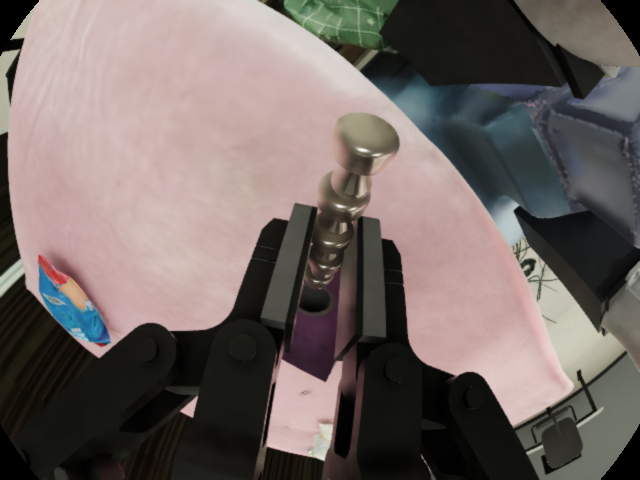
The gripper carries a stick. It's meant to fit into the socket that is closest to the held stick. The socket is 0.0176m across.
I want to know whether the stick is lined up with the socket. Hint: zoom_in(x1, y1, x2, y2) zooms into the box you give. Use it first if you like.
zoom_in(220, 170, 390, 340)
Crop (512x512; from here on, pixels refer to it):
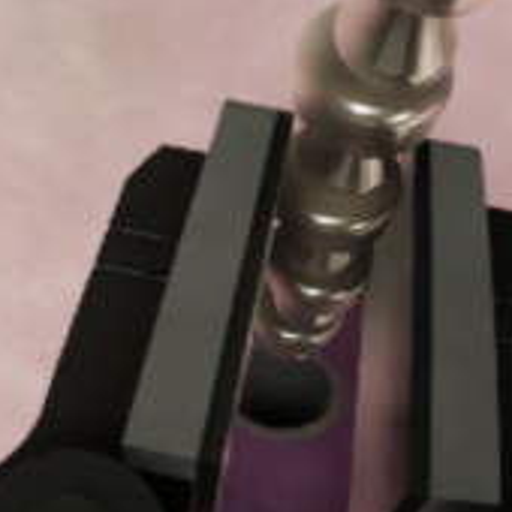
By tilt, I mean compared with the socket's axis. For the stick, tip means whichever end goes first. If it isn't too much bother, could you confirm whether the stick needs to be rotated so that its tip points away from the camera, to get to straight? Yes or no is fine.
No
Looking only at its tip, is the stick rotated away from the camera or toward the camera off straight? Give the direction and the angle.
Away from the camera, 31°
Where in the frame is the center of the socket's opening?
(278, 386)
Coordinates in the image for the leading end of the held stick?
(288, 336)
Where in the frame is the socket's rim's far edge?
(286, 349)
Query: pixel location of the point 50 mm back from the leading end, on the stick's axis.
(341, 168)
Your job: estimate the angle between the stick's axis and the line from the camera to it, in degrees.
18°
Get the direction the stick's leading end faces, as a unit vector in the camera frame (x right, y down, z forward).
[-0.11, 0.44, 0.89]
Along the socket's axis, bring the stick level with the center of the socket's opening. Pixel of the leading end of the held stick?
(277, 385)
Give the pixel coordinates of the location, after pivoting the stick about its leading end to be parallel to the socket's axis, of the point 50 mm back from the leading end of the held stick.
(360, 8)
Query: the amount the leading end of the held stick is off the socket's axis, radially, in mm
0.2 mm
